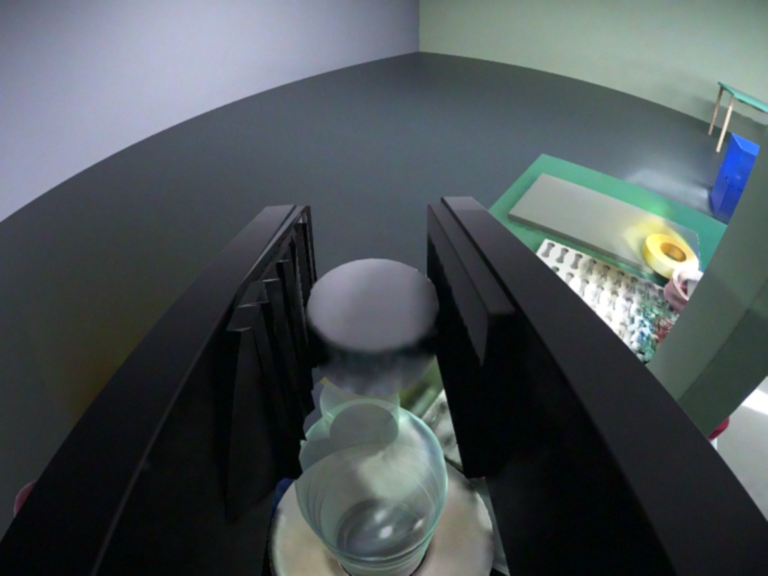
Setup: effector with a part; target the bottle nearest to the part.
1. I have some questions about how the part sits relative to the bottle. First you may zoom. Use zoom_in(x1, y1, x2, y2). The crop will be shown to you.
zoom_in(270, 230, 540, 500)
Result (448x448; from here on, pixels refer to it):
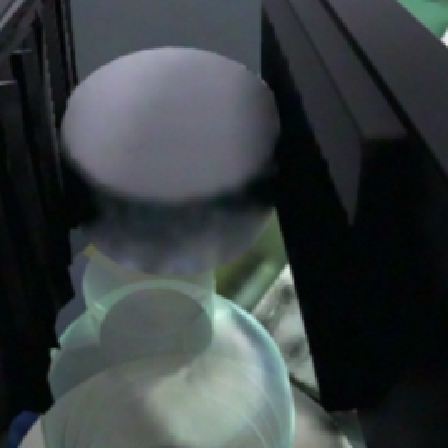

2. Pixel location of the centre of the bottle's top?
(148, 279)

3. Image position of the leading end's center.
(174, 194)

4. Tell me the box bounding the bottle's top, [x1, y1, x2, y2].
[82, 227, 214, 338]

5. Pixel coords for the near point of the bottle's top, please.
(153, 338)

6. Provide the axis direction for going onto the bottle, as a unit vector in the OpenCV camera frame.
[0.02, 0.75, 0.67]

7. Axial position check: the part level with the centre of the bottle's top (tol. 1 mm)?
no

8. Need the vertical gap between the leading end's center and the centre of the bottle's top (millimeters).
30.1 mm

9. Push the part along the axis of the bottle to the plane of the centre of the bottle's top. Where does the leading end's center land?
(181, 313)

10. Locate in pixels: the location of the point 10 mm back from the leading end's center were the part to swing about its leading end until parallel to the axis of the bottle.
(170, 137)

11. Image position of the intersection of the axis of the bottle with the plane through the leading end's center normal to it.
(132, 156)

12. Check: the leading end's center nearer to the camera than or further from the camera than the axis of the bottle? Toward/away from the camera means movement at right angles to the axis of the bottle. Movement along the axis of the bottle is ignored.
nearer

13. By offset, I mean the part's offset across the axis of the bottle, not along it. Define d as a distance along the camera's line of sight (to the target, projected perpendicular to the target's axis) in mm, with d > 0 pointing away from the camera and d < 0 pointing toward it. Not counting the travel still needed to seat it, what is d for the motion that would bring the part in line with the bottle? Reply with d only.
7.1

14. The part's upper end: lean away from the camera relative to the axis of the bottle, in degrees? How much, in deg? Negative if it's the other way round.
-1.0
